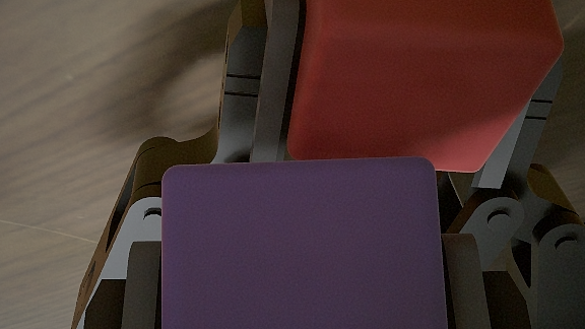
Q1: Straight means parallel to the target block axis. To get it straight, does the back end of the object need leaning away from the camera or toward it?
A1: Toward the camera
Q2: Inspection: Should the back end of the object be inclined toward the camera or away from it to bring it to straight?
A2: The back end should be inclined 22° toward the camera.
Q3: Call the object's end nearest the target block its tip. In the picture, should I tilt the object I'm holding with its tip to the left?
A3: Yes
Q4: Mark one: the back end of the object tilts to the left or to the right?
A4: left
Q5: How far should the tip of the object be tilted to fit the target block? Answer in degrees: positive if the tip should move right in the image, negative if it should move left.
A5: -2°
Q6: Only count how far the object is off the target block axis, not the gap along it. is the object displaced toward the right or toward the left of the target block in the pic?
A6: toward the left
